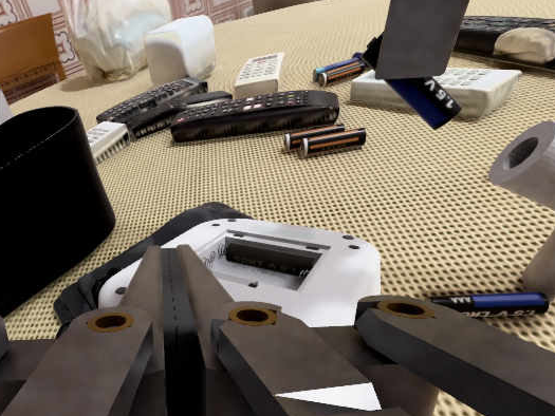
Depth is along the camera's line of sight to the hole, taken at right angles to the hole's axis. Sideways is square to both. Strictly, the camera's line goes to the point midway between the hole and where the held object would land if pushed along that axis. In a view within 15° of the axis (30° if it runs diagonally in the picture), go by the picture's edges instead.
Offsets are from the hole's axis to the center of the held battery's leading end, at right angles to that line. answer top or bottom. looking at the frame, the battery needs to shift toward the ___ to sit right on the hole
bottom

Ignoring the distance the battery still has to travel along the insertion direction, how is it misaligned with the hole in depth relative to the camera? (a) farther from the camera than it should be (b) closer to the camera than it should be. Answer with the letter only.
a

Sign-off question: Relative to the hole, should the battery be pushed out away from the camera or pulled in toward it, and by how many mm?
In toward the camera, 2.1 mm

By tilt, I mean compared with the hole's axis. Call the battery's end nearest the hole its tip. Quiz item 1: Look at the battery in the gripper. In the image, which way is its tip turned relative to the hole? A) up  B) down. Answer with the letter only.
B

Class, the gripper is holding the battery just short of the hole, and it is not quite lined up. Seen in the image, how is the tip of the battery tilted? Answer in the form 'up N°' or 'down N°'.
down 17°
